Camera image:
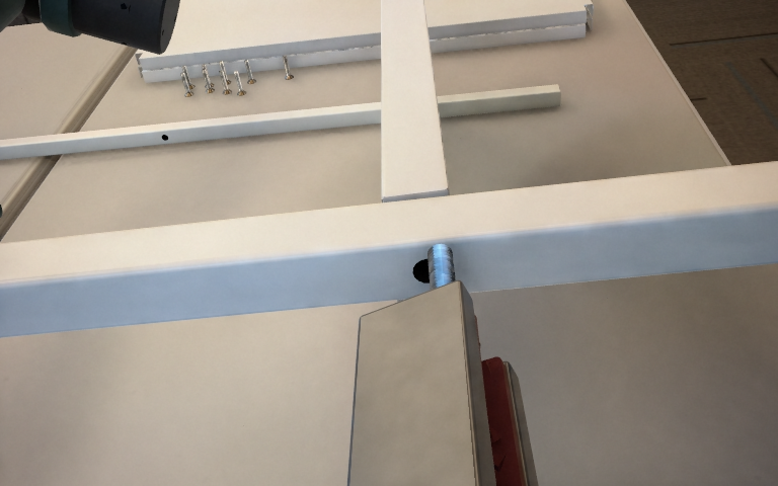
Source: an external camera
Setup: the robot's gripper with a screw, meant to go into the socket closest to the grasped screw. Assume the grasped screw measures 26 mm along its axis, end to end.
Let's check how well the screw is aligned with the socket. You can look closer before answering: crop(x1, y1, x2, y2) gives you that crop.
crop(370, 200, 500, 330)
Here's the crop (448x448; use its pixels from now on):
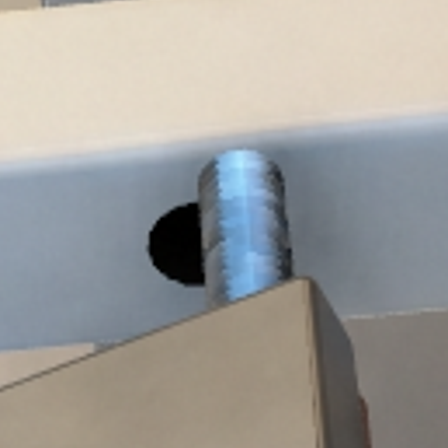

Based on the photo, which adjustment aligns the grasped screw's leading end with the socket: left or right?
Left

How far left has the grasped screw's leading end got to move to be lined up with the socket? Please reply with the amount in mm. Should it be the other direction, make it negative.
2.4

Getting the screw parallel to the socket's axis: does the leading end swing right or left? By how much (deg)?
Left, 0.2°

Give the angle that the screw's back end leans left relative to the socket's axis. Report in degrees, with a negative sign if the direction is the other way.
0.2

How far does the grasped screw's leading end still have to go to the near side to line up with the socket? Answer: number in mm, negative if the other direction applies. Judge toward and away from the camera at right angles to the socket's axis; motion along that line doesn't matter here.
-6.0

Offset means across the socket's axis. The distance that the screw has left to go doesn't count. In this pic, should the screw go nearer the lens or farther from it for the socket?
Farther
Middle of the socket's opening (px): [202, 244]
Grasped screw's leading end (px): [239, 177]
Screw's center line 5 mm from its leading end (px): [245, 235]
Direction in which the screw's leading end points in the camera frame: [-0.01, -0.62, 0.79]
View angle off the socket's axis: 39.9°
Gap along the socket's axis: 1.7 mm
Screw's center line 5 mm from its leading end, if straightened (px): [245, 234]
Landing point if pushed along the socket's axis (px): [238, 158]
